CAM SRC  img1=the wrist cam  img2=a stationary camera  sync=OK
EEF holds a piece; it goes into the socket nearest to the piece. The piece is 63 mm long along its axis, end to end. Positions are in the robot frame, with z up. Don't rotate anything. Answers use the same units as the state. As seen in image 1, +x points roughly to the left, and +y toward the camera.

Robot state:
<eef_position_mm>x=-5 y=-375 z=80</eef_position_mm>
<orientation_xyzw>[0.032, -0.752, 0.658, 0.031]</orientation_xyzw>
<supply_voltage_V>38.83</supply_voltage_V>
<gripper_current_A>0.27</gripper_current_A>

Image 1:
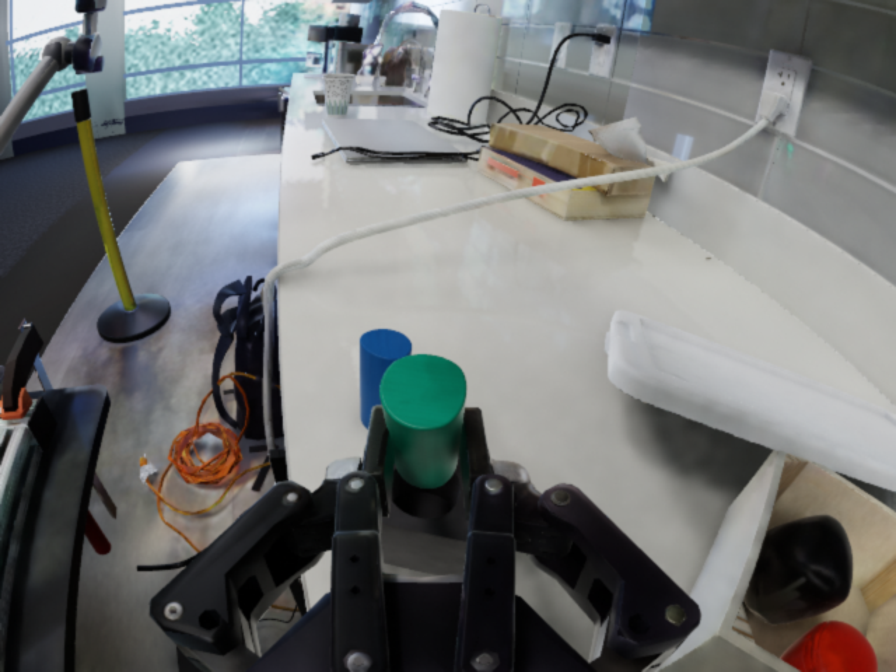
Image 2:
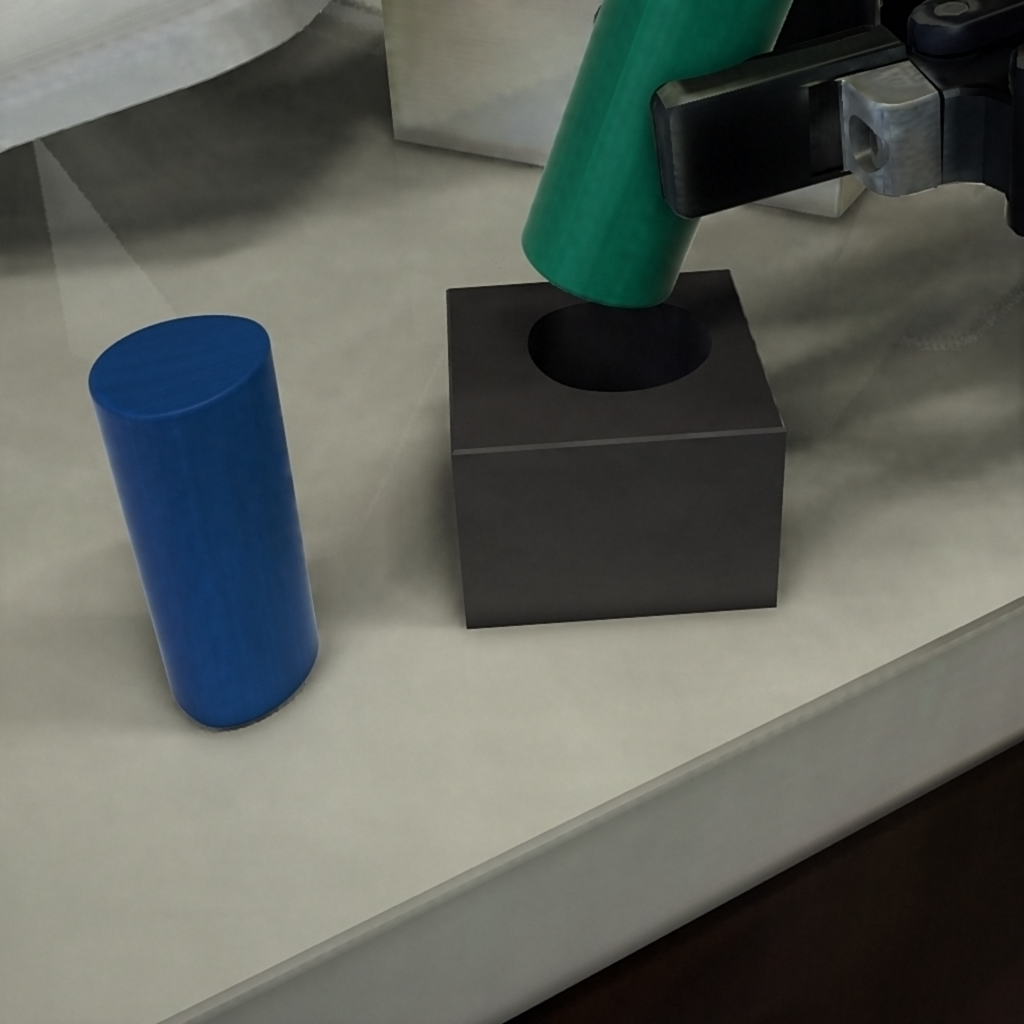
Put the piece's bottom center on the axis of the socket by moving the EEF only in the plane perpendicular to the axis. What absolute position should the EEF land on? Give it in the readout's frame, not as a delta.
x=-5 y=-371 z=80
